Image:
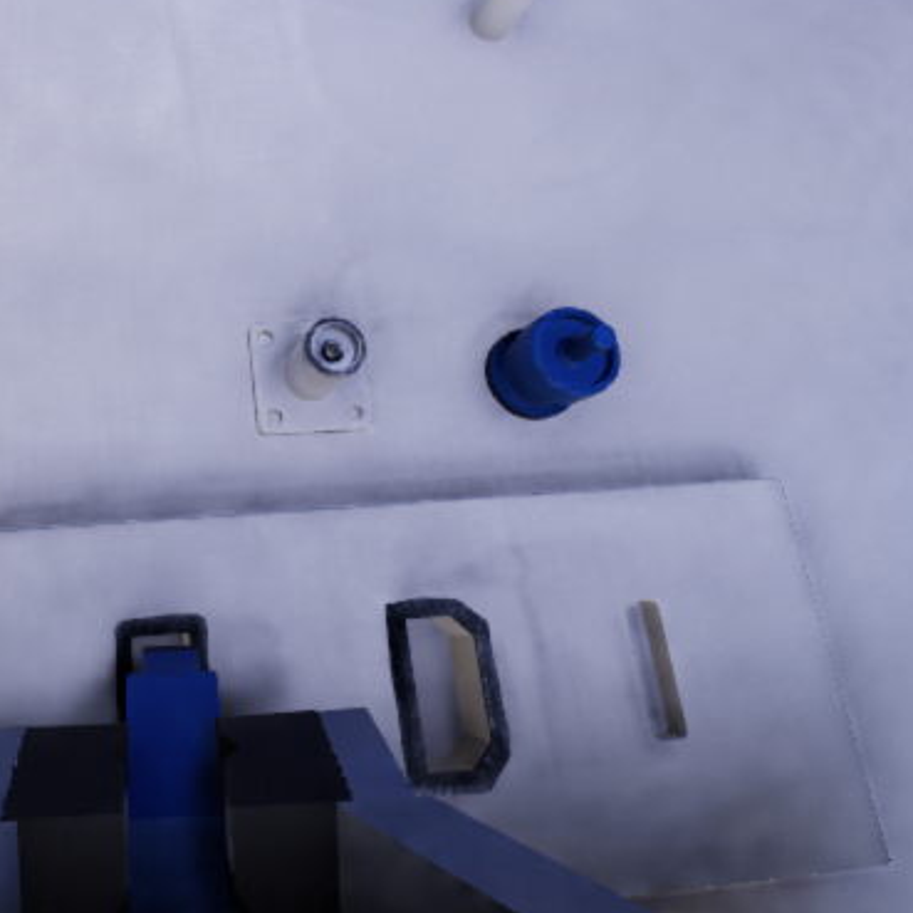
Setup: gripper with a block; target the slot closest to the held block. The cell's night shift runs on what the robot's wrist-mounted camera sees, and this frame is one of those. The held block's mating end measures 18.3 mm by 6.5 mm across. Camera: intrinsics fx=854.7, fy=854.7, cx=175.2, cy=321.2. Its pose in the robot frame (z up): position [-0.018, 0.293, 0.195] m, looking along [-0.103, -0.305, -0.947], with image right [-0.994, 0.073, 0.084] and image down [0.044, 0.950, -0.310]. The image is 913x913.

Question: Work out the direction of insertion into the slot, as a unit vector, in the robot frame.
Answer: [0.00, 0.00, -1.00]
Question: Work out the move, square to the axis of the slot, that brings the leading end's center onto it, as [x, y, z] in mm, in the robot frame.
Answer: [0.3, 0.2, 0.0]
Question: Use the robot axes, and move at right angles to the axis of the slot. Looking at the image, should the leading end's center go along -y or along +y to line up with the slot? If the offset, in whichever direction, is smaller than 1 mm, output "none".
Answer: none
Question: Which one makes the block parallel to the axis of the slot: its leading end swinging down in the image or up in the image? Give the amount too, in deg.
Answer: 19° down
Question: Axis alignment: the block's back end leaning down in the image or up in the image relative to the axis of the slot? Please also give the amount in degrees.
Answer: 19° down
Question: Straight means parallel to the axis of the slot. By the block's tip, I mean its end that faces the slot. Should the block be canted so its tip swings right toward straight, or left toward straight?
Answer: Left
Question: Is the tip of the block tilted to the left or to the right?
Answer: The tip is tilted to the right.
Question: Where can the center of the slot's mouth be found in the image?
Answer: (165, 717)
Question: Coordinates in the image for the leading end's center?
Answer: (172, 722)
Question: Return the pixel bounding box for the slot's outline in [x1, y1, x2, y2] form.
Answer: [130, 632, 202, 807]
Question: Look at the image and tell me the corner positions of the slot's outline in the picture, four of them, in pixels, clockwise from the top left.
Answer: (130, 636), (190, 632), (202, 800), (139, 807)
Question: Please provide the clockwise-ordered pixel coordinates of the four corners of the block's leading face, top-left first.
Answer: (142, 646), (197, 644), (201, 798), (146, 800)
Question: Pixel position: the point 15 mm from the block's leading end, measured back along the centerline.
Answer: (175, 796)
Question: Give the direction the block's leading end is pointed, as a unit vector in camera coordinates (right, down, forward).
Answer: [-0.02, -0.02, 1.00]
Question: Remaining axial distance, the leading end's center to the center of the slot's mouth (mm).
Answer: Can't tell exactly from nearly end-on: about 4 to 17 mm. A look from the side would help.
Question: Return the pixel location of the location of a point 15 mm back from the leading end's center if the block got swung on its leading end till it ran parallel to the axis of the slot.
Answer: (183, 742)
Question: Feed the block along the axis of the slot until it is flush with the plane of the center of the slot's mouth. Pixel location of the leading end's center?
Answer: (167, 715)
